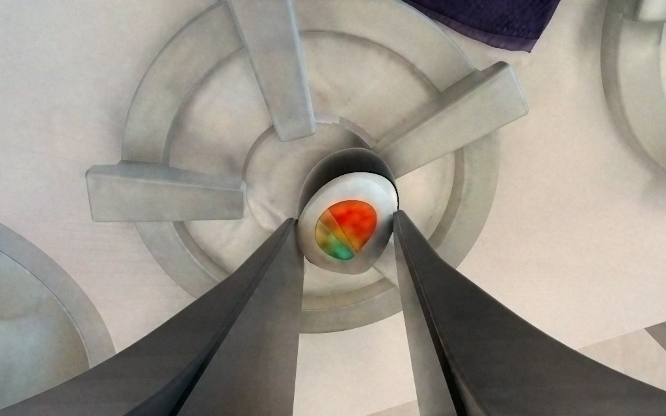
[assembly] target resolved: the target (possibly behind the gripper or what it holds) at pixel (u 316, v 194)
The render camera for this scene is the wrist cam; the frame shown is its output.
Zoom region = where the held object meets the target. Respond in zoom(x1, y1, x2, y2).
zoom(180, 0, 490, 310)
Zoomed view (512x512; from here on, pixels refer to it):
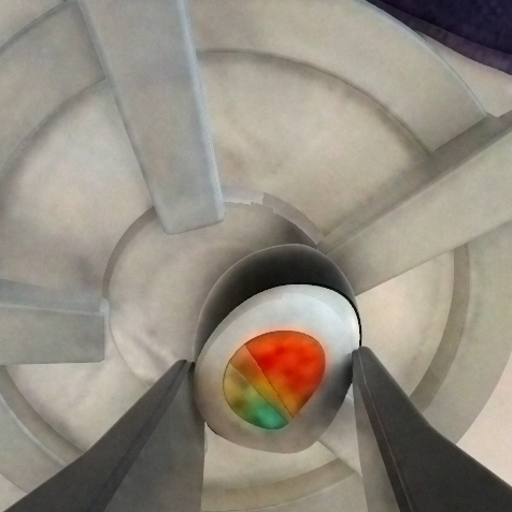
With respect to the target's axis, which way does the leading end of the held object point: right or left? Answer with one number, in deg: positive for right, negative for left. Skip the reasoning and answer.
+1.3
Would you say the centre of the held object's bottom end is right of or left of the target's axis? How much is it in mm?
right, 9.5 mm
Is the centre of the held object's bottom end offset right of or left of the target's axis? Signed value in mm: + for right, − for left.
+9.5
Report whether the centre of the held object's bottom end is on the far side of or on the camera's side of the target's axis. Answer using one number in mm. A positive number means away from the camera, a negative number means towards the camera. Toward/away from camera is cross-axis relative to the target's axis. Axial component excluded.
-2.9
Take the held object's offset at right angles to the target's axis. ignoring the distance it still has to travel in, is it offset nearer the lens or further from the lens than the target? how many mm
nearer the lens, 2.9 mm
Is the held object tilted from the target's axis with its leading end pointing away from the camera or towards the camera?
away
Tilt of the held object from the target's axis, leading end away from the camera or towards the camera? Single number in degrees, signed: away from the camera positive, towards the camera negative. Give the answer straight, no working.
+5.2
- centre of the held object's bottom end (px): [274, 328]
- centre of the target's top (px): [224, 320]
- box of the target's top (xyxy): [138, 238, 310, 395]
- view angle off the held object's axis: 20.3°
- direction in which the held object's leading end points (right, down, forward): [-0.03, -0.36, 0.93]
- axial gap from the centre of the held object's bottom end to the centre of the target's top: 13.2 mm
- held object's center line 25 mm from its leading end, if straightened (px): [289, 394]
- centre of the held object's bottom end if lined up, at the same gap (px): [227, 349]
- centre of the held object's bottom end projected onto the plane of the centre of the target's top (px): [268, 300]
